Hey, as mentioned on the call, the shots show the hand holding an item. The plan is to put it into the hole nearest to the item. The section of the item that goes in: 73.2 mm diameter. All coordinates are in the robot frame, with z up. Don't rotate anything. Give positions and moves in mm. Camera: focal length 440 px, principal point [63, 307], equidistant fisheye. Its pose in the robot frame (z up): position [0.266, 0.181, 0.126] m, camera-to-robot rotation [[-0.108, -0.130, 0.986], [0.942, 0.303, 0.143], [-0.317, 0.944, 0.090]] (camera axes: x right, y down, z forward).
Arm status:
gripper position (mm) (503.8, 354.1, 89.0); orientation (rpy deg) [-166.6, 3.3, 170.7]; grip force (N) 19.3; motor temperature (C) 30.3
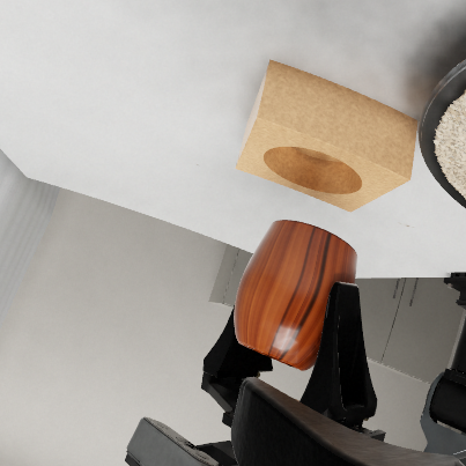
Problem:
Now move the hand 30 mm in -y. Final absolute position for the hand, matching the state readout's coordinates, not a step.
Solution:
(503.8, 324.1, 89.0)
